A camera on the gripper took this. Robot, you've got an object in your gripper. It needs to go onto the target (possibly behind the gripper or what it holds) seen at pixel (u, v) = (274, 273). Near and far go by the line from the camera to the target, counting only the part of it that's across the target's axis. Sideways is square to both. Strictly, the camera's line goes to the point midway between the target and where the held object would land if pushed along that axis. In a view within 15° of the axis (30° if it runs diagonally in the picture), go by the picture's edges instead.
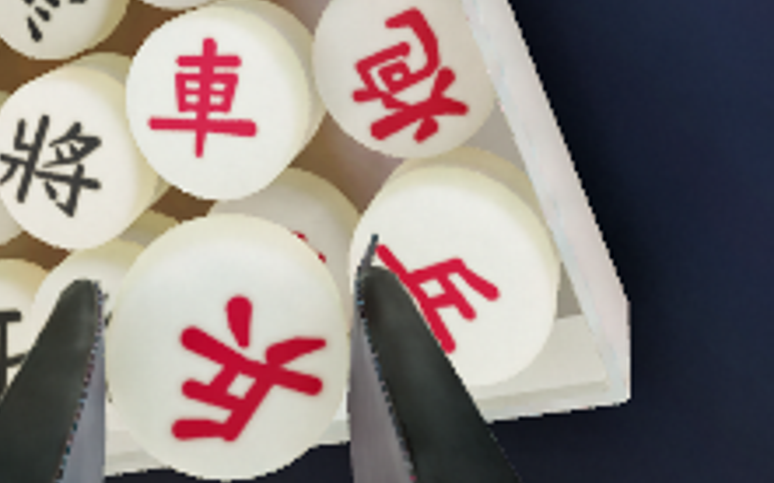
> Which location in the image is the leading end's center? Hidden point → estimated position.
(228, 320)
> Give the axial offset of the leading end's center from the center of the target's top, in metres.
0.029 m
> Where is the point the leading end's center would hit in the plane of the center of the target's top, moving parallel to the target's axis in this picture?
(307, 213)
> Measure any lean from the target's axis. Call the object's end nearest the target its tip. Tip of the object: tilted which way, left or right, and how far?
18° to the left
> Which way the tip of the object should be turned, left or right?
It should be turned to the right.
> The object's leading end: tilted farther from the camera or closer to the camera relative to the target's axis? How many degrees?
Farther, 14 deg
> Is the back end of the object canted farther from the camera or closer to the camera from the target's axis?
Closer
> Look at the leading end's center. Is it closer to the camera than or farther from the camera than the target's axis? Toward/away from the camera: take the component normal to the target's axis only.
Closer
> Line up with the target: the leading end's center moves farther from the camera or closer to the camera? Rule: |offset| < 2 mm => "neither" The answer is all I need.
Farther
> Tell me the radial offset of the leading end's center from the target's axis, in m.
0.011 m
